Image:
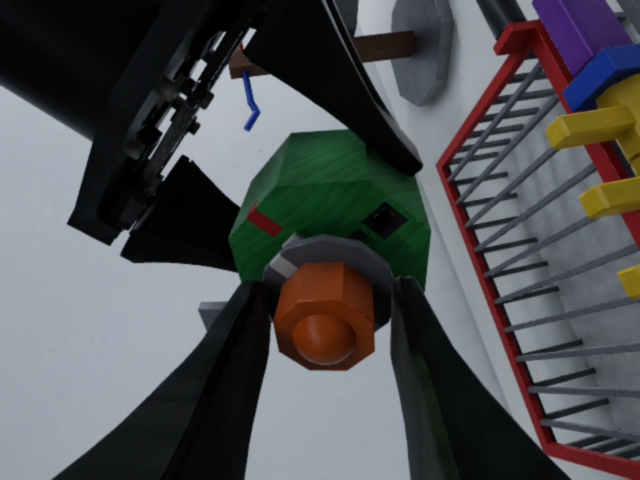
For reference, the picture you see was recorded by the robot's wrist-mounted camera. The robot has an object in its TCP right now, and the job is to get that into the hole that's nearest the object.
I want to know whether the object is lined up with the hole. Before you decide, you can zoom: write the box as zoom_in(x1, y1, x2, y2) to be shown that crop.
zoom_in(200, 180, 470, 450)
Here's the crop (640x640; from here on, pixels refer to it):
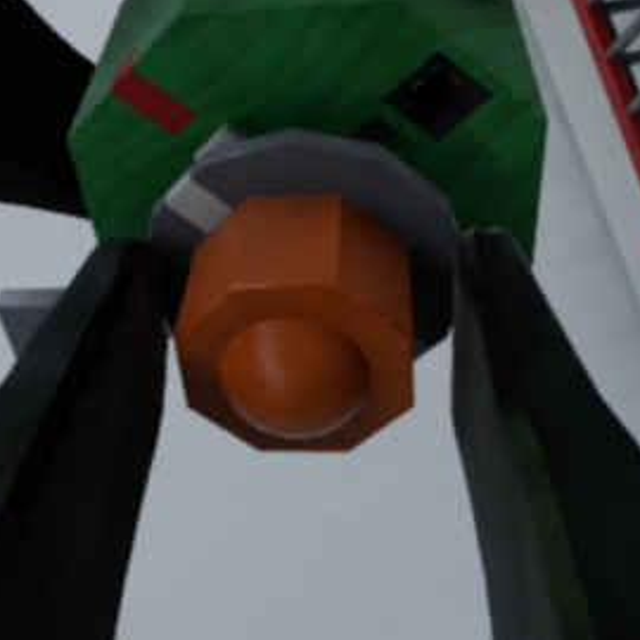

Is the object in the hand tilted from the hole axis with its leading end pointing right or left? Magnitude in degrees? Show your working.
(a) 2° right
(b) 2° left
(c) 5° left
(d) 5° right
Leading end at (310, 204)
30 mm back along its center line: (296, 361)
If it were straight, that would be at (302, 378)
The difference has a component of 7.1 px left
At about 8.83 px/mm, that's 7.1 / 8.83 = 0.8 mm
Its tail end leans asin(0.8 / 30) = 2° that way, so its leading end points right
Answer: a

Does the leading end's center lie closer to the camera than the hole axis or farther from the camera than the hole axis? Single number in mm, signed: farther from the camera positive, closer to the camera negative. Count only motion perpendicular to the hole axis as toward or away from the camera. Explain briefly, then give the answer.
Leading end at (310, 204), hole at (309, 205)
Gap along the axis ≈ 3.5 mm
Pushed straight in, it lands at (310, 188)
Its miss has a component of 17.3 px closer to the camera
Scale that way ≈ 5.24 px/mm
Offset = 17.3 / 5.24 = 3.3 mm
Answer: -3.3

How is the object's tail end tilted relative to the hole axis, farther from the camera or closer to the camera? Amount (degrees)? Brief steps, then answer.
Leading end at (310, 204)
30 mm back along its center line: (296, 361)
If it were straight, that would be at (302, 378)
The difference has a component of 15.3 px closer to the camera
At about 5.66 px/mm, that's 15.3 / 5.66 = 2.7 mm
Its tail end leans asin(2.7 / 30) = 5° that way, so its leading end points farther from the camera
Answer: 5° closer
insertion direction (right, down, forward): [0.05, -0.61, 0.79]
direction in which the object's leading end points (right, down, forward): [0.08, -0.53, 0.84]
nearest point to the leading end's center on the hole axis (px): (308, 222)
